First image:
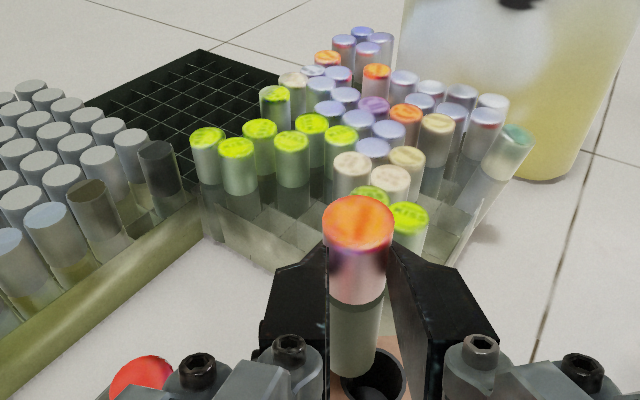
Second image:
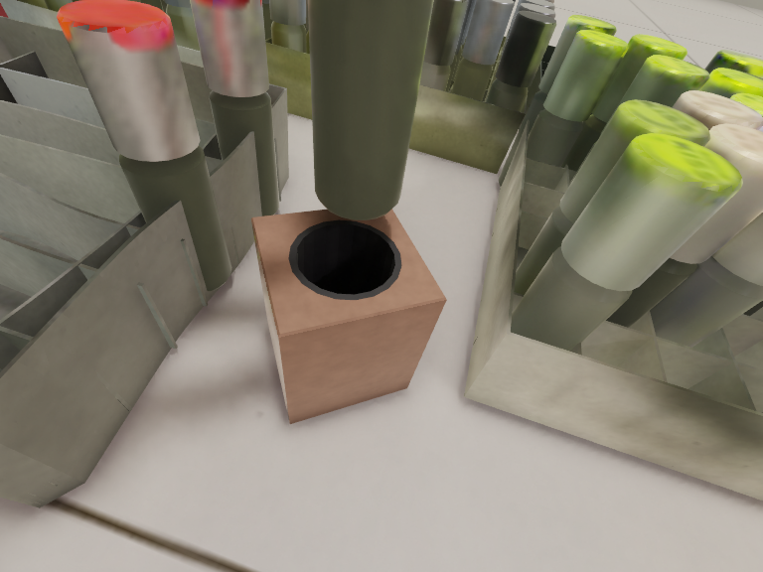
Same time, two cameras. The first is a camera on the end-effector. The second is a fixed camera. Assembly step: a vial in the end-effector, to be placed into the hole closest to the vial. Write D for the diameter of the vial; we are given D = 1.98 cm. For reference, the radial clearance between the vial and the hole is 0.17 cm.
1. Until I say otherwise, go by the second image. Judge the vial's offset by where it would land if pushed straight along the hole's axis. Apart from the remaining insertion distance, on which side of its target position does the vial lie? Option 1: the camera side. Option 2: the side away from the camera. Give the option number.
2
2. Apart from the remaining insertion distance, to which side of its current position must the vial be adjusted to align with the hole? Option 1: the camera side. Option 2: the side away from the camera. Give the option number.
1
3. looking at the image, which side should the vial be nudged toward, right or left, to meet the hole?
left
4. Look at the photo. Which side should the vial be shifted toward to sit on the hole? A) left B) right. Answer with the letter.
A
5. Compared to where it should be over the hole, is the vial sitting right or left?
right
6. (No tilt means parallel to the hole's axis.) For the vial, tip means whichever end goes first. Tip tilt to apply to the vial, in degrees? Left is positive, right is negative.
+2°
